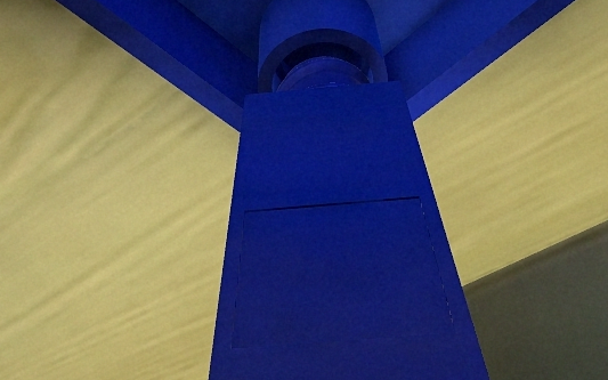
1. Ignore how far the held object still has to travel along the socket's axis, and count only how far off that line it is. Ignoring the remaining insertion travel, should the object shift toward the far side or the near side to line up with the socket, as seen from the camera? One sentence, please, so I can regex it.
It should shift toward the far side.
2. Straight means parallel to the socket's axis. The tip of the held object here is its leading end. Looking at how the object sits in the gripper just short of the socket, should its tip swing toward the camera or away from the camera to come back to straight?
Its tip should swing 7° toward the camera.
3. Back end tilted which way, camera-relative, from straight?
Toward the camera.
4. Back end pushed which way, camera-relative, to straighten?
Away from the camera.
